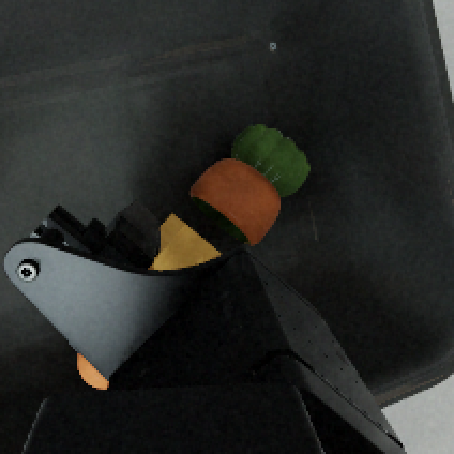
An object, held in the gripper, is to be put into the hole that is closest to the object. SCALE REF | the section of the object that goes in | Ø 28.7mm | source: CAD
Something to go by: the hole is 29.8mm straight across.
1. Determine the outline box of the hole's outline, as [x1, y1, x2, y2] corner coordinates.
[192, 196, 248, 243]
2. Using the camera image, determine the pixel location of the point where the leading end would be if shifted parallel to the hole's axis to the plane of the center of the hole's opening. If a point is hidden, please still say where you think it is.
x=223, y=214
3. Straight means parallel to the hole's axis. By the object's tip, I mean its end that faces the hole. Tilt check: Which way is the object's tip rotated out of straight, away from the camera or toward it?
The tip is rotated 6° toward the camera.
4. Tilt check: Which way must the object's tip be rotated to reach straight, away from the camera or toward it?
The tip must be rotated 6° away from the camera.
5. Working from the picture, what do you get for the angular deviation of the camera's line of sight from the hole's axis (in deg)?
81°
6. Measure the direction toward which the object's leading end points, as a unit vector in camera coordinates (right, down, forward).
[0.64, -0.77, 0.05]
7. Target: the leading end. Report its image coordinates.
x=203, y=238
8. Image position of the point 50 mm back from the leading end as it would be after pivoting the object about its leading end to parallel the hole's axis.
x=116, y=345
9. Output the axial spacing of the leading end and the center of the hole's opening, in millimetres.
12.4 mm
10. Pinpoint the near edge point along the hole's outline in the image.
x=224, y=214
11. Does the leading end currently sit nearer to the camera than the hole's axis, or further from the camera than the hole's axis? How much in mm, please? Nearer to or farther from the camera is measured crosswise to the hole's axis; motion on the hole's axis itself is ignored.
Can't tell exactly from this view: somewhere between 24.0 mm nearer and 1.0 mm nearer. A closer look or another angle would help.
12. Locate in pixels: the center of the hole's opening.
x=220, y=219
